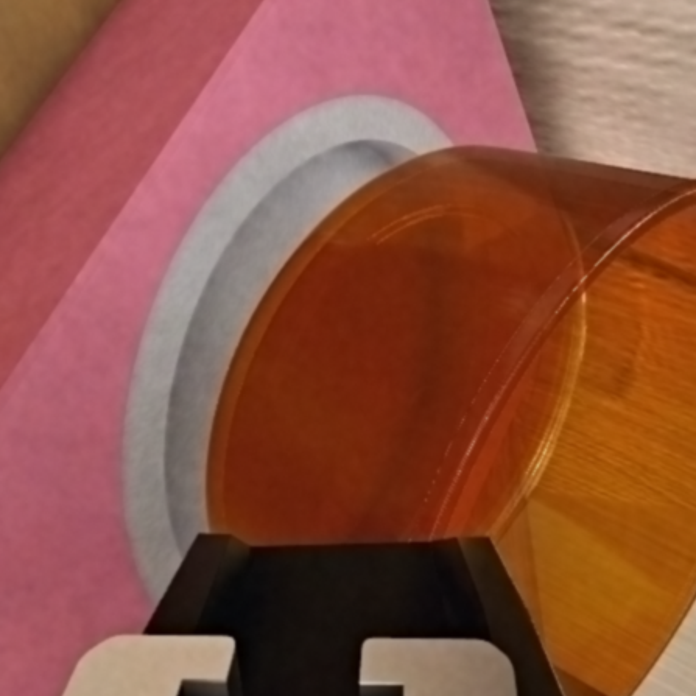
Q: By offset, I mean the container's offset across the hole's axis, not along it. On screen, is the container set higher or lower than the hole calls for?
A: higher
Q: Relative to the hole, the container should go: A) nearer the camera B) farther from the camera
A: B
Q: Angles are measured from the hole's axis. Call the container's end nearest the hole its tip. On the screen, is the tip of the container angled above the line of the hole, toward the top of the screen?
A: Yes
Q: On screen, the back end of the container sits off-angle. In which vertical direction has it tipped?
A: Down
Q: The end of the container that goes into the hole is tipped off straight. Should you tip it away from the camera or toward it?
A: toward
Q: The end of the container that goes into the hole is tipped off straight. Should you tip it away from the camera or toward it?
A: toward
